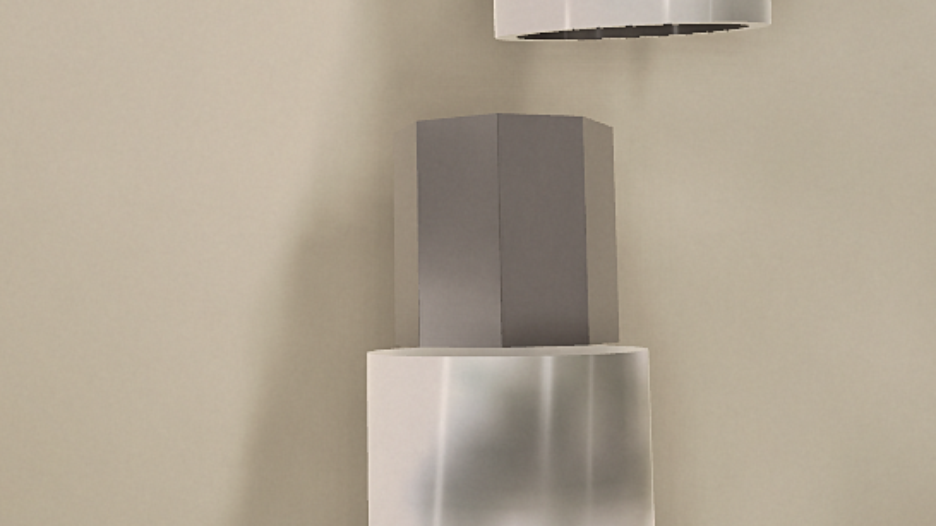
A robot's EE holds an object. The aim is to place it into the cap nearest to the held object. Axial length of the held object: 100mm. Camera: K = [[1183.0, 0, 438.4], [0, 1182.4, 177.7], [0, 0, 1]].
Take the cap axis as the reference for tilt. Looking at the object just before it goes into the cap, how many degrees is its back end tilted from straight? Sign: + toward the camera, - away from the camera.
+10°

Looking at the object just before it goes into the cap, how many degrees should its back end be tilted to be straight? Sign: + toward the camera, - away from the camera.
-10°

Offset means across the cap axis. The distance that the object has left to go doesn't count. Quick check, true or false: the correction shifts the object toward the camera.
False

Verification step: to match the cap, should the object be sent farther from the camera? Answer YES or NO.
YES
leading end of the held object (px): [502, 130]
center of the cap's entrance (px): [630, 32]
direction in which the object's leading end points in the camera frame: [-0.02, -0.99, 0.11]

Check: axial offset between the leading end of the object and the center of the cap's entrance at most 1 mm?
no
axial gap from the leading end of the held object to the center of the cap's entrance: 8.5 mm
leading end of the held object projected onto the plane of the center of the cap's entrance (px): [498, 36]
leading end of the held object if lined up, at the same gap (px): [633, 124]
